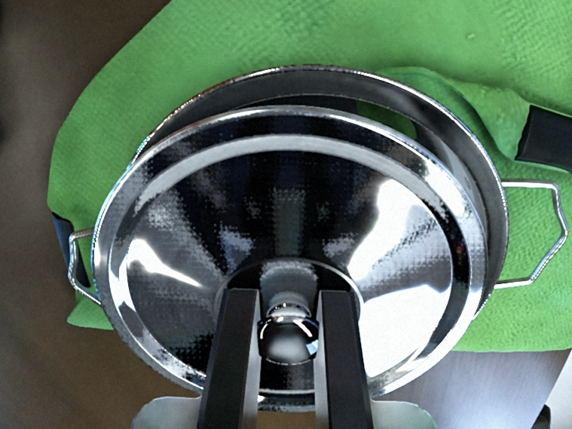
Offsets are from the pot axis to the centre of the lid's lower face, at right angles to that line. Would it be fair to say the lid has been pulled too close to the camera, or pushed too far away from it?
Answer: pushed

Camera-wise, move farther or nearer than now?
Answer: Nearer

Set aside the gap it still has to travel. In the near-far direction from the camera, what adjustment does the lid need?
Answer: Move it nearer the camera.

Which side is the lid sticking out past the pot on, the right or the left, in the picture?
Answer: left

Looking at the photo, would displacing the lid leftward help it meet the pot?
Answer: No
